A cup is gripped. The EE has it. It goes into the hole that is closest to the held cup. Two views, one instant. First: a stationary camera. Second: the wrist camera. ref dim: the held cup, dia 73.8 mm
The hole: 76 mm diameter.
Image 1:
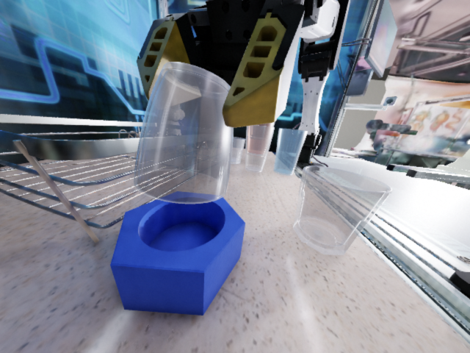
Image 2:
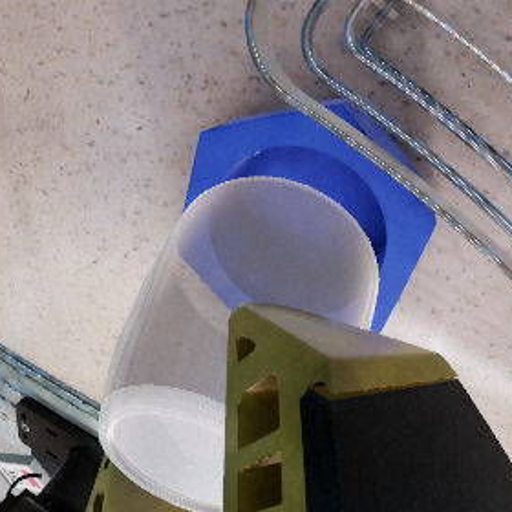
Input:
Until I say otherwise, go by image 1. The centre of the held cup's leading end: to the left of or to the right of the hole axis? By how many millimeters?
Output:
right, 0.6 mm
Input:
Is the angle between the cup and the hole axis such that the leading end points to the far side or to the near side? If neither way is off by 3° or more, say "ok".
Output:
ok
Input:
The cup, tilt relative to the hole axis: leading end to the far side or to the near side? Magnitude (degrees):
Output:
near side, 2°
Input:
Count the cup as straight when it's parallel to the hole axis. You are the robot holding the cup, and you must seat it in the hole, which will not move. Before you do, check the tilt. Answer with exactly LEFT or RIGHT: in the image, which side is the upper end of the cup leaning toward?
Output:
RIGHT
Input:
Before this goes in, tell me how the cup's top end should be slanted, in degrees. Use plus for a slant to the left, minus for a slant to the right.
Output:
+9°
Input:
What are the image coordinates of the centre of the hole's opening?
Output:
(186, 217)
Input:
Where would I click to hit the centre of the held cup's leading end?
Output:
(185, 183)
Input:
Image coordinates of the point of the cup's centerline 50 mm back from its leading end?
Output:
(193, 123)
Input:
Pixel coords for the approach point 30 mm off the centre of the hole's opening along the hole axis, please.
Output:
(185, 189)
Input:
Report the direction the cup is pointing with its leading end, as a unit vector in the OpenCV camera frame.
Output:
[-0.23, 0.94, 0.26]
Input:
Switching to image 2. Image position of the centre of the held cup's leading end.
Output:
(271, 274)
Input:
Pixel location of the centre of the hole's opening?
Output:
(294, 236)
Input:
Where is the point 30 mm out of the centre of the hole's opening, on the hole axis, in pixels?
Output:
(273, 266)
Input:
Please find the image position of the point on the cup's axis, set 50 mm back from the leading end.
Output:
(226, 378)
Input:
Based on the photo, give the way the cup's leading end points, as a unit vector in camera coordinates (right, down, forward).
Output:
[0.29, -0.66, 0.70]
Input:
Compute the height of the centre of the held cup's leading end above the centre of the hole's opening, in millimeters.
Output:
35.6 mm
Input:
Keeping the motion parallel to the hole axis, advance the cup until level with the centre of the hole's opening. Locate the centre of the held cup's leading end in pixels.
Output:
(296, 238)
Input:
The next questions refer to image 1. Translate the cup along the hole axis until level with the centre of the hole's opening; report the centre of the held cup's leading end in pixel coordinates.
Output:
(186, 216)
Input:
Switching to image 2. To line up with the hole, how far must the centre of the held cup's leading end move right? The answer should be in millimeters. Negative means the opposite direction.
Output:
-0.9
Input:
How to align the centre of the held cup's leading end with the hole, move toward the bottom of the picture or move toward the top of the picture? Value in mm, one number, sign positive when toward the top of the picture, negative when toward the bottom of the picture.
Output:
0.6
